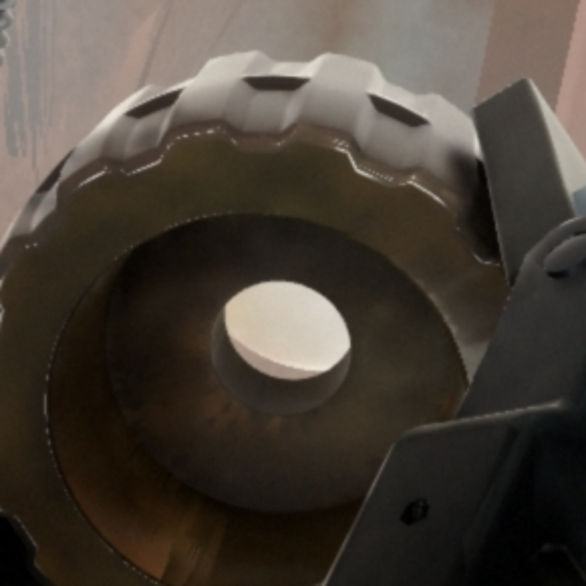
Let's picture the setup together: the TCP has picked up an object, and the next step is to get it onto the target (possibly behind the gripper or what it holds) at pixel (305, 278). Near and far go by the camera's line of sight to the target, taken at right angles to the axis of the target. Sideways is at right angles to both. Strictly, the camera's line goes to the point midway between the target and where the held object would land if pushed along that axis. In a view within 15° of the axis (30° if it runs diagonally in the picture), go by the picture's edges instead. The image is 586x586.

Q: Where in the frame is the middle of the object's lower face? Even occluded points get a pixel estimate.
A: (291, 314)
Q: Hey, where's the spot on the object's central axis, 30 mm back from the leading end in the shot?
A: (259, 411)
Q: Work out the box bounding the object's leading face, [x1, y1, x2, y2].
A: [25, 50, 559, 559]
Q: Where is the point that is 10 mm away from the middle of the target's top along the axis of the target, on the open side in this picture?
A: (292, 310)
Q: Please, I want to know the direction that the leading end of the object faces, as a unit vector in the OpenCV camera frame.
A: [0.05, -0.25, 0.97]
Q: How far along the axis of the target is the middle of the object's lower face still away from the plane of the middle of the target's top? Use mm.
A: 5.3 mm
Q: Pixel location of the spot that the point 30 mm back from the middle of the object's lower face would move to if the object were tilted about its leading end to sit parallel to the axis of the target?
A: (244, 433)
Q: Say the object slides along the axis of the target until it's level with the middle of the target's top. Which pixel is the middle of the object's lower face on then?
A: (298, 296)
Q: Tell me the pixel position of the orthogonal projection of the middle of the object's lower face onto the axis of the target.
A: (298, 295)
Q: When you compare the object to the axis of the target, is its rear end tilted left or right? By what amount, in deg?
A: right, 1°
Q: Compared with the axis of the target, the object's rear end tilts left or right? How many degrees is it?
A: right, 1°
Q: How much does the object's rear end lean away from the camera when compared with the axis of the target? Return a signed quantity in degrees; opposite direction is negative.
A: -5
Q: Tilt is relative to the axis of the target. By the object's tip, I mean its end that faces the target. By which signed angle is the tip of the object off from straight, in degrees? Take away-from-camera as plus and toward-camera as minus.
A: +5°
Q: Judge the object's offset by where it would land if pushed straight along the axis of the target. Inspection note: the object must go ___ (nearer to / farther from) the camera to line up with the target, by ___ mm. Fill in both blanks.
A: Nearer to, 2.5 mm
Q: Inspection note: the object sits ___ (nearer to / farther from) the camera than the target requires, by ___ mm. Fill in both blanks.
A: Farther from, 2.5 mm
